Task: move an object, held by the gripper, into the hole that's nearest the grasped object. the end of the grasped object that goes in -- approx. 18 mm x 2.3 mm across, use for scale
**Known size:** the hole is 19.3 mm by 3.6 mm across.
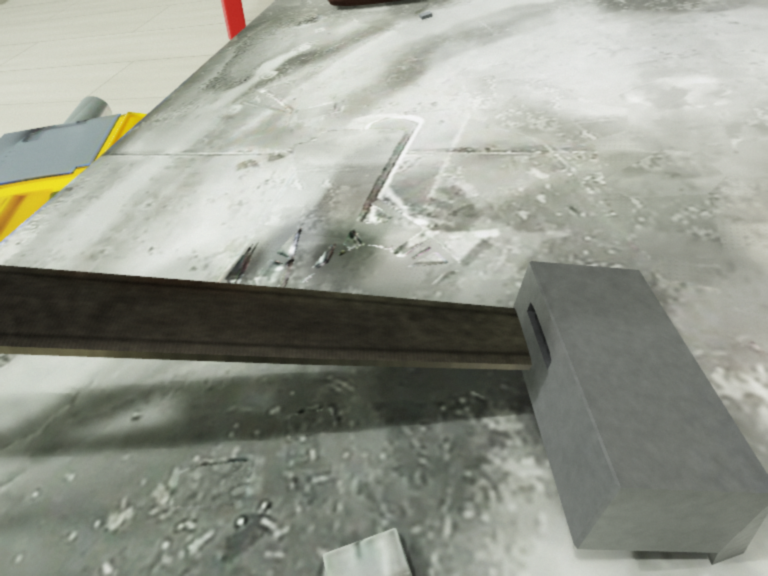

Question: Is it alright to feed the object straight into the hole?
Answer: No. Turn the object 3 degrees counterclockwise, as seen from its tail end. Shift the object 1.1 mm up in the image and 1.6 mm away from the camera. Then push it straight in.
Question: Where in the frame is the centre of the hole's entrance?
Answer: (538, 333)
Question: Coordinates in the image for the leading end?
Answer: (522, 337)
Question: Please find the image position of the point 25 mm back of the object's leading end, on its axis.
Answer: (412, 330)
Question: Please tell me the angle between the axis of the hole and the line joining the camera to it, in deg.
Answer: 68
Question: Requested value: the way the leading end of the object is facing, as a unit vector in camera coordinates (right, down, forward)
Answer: [0.99, 0.07, 0.12]
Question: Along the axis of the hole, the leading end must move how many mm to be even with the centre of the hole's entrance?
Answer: 4.5 mm
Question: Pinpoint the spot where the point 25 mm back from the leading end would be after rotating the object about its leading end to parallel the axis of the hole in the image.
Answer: (412, 329)
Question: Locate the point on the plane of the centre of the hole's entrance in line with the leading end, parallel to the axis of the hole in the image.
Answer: (541, 338)
